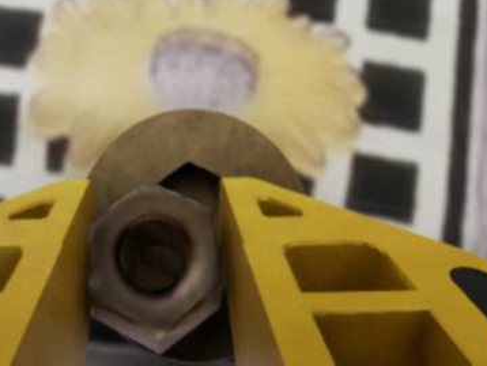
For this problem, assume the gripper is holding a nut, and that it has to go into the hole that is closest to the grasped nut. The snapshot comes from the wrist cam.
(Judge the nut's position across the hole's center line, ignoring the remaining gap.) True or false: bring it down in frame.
False
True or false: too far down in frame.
True
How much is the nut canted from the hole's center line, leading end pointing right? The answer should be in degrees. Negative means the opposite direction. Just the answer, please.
1
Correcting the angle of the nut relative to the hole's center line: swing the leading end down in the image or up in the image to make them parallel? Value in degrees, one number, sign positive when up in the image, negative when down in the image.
27
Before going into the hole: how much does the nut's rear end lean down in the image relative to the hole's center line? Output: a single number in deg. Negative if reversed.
-27
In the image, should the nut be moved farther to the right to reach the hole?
Yes
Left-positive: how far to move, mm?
-6.3 mm
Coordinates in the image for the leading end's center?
[155, 277]
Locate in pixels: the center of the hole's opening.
[193, 230]
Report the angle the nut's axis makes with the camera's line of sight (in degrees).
14 degrees
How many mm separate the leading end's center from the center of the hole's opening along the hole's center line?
Unclear when looking along the axis: about 2 to 14 mm. A look from the side would settle it.
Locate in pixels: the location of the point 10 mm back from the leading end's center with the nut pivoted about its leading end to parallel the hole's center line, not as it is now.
[155, 294]
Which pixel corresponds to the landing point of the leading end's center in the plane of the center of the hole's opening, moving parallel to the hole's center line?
[155, 269]
